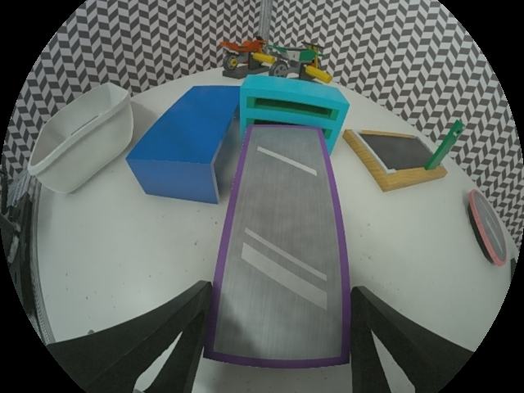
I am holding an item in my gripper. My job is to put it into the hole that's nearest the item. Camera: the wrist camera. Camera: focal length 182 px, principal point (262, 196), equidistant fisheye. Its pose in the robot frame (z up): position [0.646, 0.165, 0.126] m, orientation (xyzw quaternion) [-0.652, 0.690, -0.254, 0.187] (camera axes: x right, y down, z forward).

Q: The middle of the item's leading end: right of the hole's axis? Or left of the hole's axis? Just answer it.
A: left
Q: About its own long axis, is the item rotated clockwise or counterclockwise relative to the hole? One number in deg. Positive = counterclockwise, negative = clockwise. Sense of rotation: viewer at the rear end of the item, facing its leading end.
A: 6.7
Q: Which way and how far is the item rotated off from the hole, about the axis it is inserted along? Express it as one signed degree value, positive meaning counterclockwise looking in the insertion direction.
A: +6.7°
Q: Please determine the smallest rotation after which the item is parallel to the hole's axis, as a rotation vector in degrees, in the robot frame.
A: [0, 1, 0]
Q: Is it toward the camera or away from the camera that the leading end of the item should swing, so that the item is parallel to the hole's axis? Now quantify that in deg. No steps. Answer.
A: 0.9° away
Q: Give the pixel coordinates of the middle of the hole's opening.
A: (289, 127)
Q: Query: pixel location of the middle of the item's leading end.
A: (284, 128)
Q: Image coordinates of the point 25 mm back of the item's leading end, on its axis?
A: (284, 144)
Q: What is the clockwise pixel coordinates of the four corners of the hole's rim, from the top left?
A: (253, 119), (326, 129), (323, 137), (252, 128)
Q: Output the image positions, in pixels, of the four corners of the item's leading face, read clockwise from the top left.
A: (247, 124), (321, 126), (319, 134), (248, 132)
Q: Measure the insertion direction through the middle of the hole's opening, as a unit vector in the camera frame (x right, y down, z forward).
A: [0.08, -0.80, 0.60]
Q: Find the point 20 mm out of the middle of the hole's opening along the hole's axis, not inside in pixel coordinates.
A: (290, 139)
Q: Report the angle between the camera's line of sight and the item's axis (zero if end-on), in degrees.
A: 32.4
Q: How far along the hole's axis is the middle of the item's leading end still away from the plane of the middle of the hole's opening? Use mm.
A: 2 mm
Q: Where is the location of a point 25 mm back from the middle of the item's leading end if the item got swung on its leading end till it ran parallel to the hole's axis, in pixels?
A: (284, 143)
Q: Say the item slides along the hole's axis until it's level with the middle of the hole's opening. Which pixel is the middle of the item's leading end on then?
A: (284, 127)
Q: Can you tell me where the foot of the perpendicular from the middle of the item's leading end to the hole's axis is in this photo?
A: (289, 128)
